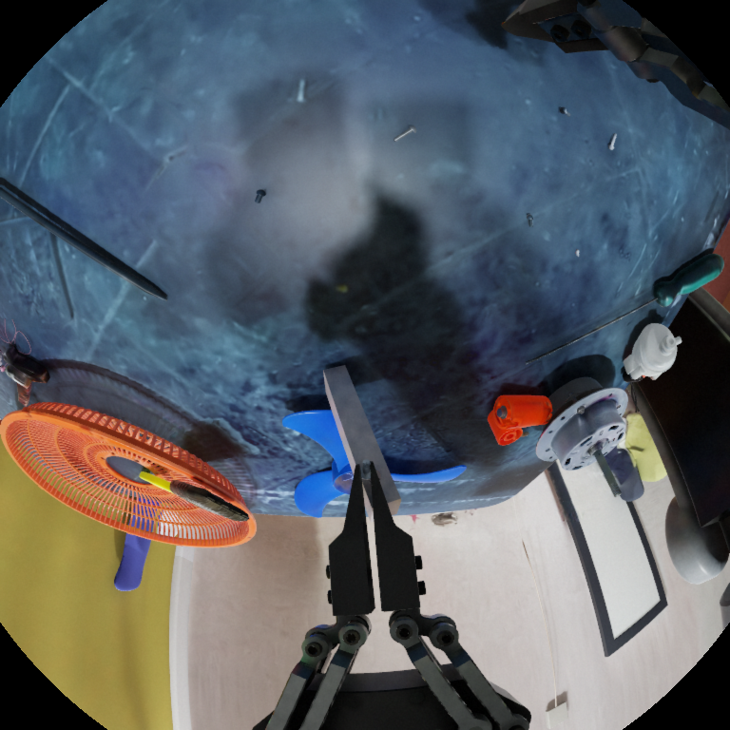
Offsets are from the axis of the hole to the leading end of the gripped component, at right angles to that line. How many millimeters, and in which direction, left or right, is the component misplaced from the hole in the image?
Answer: 4 mm, left
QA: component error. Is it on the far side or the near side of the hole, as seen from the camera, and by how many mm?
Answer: Near side, 10 mm
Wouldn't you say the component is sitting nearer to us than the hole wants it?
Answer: Yes
